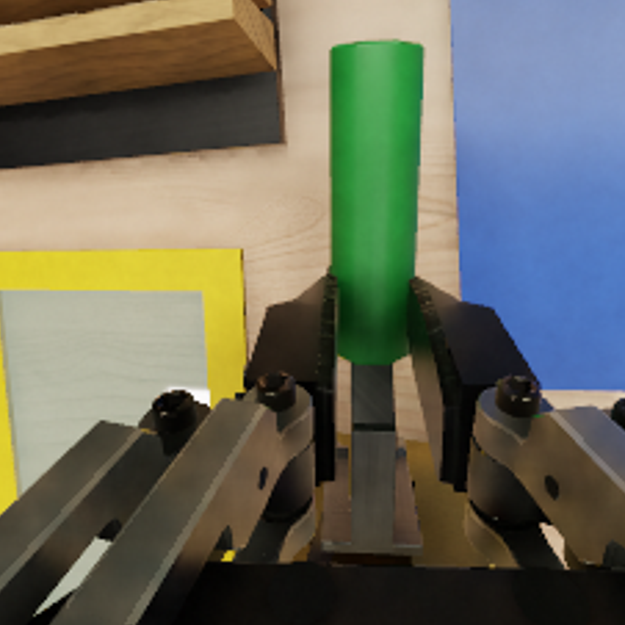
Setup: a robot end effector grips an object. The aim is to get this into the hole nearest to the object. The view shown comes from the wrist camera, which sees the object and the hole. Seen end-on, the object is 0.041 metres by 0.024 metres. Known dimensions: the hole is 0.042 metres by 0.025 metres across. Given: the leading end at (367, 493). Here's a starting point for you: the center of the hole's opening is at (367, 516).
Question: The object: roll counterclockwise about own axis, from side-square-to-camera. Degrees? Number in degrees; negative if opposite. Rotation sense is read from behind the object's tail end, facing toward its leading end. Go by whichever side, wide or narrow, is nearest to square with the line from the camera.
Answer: +3
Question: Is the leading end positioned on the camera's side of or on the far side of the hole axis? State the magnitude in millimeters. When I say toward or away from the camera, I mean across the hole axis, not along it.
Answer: far side, 0.2 mm
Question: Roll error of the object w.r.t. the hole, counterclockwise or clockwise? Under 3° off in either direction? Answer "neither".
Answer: counterclockwise
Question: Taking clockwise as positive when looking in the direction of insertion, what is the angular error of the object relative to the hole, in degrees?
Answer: -9°
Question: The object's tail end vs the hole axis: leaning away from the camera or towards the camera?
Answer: towards
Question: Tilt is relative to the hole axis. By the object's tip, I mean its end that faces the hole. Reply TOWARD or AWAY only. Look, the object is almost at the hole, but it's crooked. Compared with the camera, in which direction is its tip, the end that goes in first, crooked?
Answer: AWAY
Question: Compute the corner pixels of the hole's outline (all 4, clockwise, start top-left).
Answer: (335, 470), (414, 480), (410, 579), (305, 561)
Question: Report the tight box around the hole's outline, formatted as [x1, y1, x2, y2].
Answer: [305, 470, 414, 579]
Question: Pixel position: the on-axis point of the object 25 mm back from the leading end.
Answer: (369, 413)
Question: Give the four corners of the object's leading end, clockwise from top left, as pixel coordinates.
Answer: (326, 446), (403, 449), (423, 556), (321, 552)
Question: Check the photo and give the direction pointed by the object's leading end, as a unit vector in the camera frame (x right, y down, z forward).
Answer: [0.01, 0.97, 0.26]
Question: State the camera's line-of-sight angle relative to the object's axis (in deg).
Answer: 51°
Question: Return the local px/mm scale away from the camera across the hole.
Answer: 2.2
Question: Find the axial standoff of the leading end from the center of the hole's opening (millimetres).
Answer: 6.5 mm
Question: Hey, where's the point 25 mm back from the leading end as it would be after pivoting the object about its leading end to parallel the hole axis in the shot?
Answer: (369, 406)
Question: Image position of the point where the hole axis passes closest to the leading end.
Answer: (367, 493)
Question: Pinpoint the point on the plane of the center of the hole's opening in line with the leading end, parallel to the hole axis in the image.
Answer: (367, 515)
